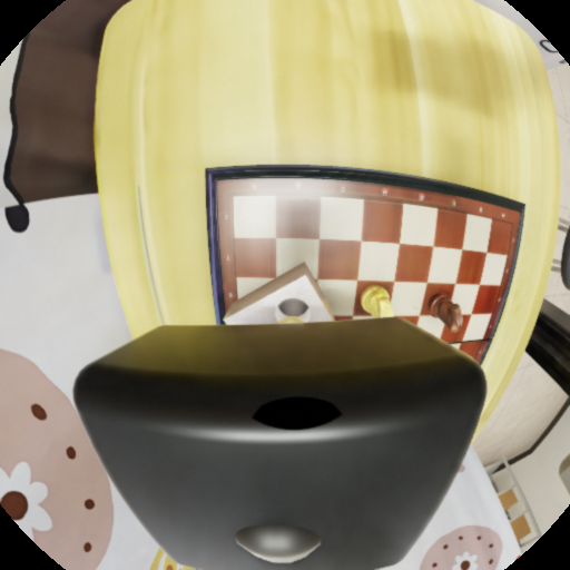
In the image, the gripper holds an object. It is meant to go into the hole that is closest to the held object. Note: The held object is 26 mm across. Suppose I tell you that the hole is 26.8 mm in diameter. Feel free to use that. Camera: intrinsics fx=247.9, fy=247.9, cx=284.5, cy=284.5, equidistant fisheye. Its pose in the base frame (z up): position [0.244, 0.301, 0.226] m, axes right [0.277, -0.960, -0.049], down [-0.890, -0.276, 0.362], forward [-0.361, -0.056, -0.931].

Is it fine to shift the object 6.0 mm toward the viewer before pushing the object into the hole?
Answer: Not yet. Swing the object's tail end 11.6 degrees toward the viewer, pivoting on its leading end. Then make that move, and slide it straight in.
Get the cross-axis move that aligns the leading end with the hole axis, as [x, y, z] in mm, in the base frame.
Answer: [5.8, 1.5, 0.0]
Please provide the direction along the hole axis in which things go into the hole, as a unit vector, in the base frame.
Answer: [0.00, 0.00, -1.00]
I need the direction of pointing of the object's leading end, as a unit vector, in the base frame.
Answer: [0.19, 0.06, -0.98]
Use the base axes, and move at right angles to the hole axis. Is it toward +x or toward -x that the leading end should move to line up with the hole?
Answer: +x
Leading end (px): [292, 328]
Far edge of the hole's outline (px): [292, 329]
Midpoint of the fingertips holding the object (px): [290, 352]
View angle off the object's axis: 43.0 degrees
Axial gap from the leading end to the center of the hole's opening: 11.5 mm
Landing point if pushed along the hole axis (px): [292, 321]
